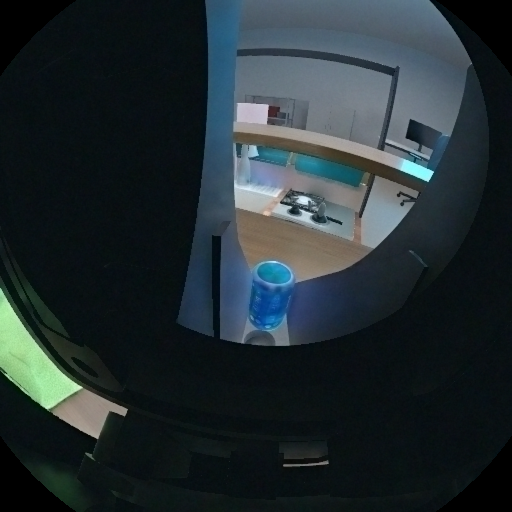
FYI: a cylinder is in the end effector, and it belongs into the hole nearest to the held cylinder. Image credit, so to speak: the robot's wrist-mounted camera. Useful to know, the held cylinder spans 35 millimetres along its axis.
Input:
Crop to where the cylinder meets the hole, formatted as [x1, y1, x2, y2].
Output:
[190, 250, 340, 400]
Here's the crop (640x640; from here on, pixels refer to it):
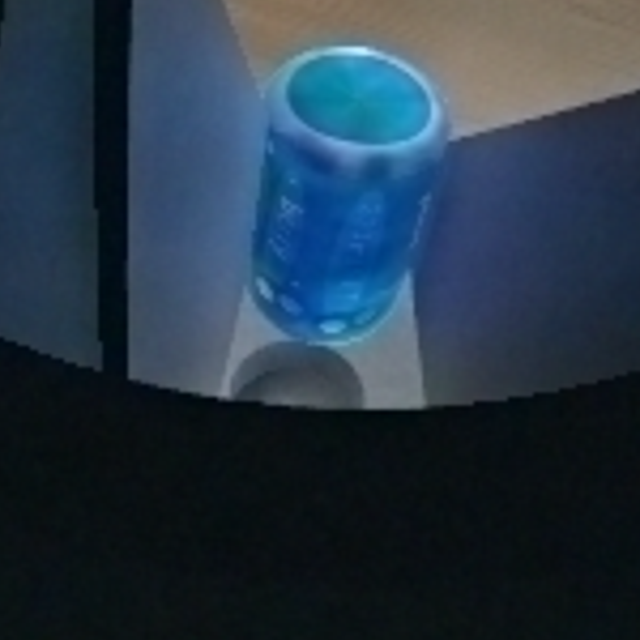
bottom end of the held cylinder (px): (320, 287)
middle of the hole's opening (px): (297, 399)
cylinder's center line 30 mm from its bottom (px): (355, 129)
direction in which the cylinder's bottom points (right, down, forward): [-0.11, 0.80, 0.59]
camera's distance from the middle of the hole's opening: 15.8 cm
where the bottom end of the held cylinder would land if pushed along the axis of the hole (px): (299, 397)
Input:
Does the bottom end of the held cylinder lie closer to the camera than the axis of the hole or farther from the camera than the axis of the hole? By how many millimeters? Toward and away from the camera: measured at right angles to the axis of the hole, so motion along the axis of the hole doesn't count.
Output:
farther, 0.4 mm
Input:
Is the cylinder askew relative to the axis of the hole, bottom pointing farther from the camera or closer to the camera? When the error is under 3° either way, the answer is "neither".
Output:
closer
